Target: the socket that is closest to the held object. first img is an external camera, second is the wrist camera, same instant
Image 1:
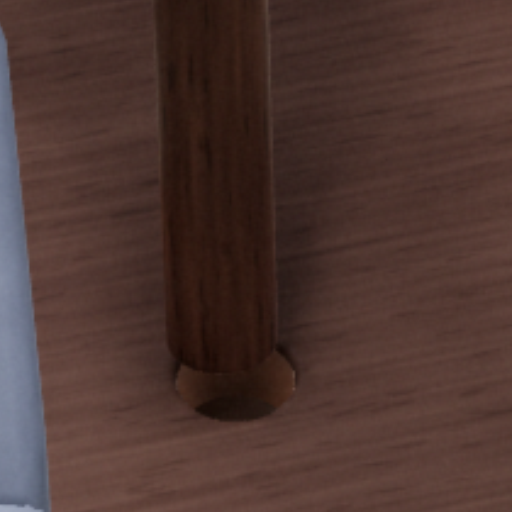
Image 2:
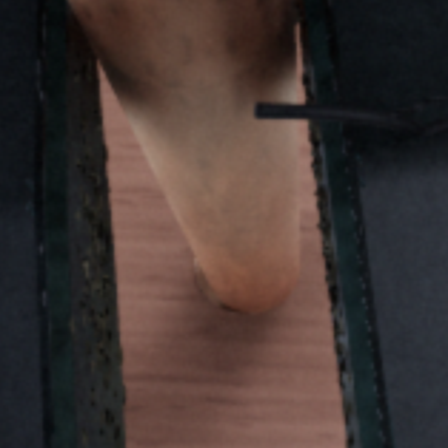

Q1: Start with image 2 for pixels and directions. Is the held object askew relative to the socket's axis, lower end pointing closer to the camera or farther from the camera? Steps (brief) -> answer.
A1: If it were straight, the held object would be seen about 16° from end-on
It's seen about 6° from end-on
Its rear end leans 16 - 6 = 10° closer to the camera, so its lower end points farther from the camera
So: farther
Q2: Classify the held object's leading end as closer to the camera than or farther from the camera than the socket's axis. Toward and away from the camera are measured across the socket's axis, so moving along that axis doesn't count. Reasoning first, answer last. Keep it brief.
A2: Image 2: lower end at [252, 264], socket at [244, 262]
Image 1: lower end at [222, 343], socket at [235, 375]
Let g be the gap along the axis, d the offset away from image 2's camera, and s the offset to the right in image 2
s ≈ 1.1 mm
In image 2 it looks -0.2 mm out along the axis: 0.27 g + 0.96 d - 0.01 s = -0.2
In image 1 it looks 3.4 mm out along the axis: 0.69 g - 0.7 d - 0.21 s = 3.4
Solving: g = 3.9 mm, d = -1.3 mm
So: closer
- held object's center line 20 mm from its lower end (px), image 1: [216, 190]
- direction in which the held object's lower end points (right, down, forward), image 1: [0.01, 0.77, 0.64]
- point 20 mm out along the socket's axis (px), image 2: [245, 215]
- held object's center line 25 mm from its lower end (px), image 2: [247, 242]
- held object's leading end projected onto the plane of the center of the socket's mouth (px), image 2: [252, 272]
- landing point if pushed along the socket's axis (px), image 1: [222, 368]
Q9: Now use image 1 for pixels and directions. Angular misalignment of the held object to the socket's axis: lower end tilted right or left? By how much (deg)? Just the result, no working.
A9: 1° right
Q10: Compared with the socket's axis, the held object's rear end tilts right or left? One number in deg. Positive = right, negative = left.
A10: -1
